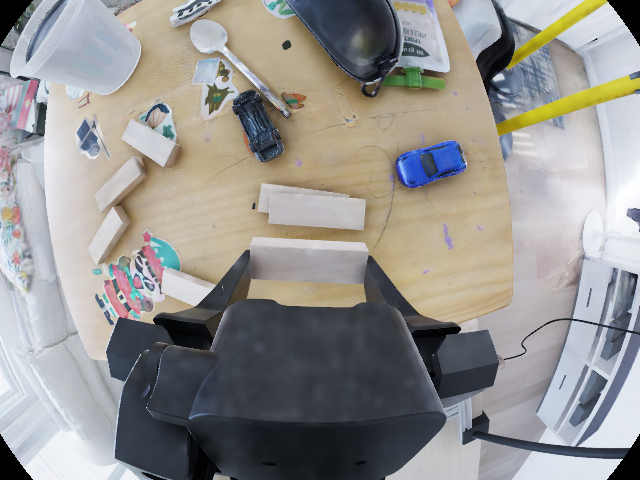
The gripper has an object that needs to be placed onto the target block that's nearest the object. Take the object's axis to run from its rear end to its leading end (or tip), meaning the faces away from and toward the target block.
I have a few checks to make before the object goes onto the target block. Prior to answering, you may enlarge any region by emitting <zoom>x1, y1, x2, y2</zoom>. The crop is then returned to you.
<zoom>230, 130, 420, 320</zoom>
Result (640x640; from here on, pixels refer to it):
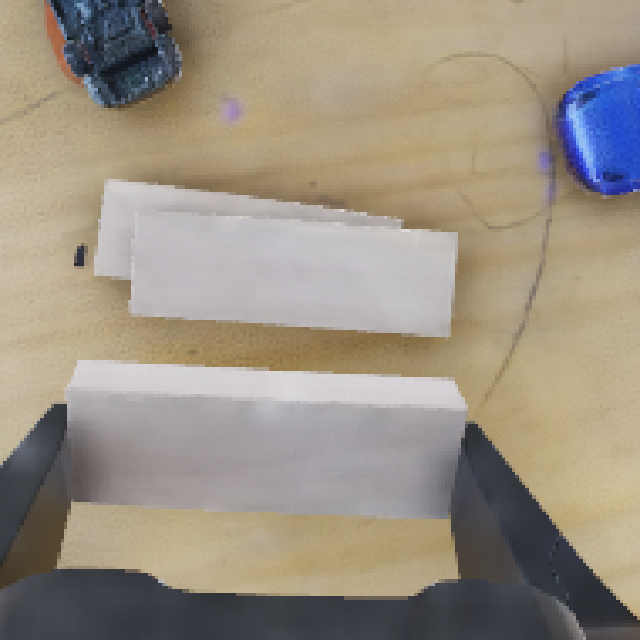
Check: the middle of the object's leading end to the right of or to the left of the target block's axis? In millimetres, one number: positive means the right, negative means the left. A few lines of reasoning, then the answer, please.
Leading end at (264, 425), target block at (293, 273)
Gap along the axis ≈ 26.8 mm
Pushed straight on, it lands at (270, 402)
Its miss has a component of 22.7 px to the left
Scale that way ≈ 4.31 px/mm
Offset = 22.7 / 4.31 = 5.3 mm
Final answer: -5.3
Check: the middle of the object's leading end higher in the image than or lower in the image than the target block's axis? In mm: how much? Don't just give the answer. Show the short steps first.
Leading end at (264, 425), target block at (293, 273)
Gap along the axis ≈ 26.8 mm
Pushed straight on, it lands at (270, 402)
Its miss has a component of 129.1 px toward the bottom of the picture
Scale that way ≈ 4.29 px/mm
Offset = 129.1 / 4.29 = 30.1 mm
Final answer: 30.1 mm lower
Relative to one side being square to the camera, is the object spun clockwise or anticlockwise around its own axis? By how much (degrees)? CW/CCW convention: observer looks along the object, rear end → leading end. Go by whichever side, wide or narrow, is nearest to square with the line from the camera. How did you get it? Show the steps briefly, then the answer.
Across its leading end, its midline runs from (81, 415) to (444, 433)
Square to the camera, that would run from (82, 429) to (445, 419)
So it's rolled about 5° clockwise
Final answer: 5 deg clockwise
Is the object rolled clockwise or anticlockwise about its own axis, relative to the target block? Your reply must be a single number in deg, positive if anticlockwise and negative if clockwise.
0
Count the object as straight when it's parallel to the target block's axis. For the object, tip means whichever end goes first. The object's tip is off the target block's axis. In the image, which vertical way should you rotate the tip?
Down
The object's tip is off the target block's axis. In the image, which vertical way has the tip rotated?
Up
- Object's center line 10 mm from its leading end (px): (264, 448)
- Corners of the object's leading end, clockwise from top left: (80, 358), (453, 377), (435, 484), (83, 468)
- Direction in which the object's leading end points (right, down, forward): [-0.05, -0.39, 0.92]
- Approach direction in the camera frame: [0.01, -0.14, 0.99]
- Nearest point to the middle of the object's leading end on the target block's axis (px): (289, 276)
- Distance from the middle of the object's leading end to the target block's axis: 30.6 mm
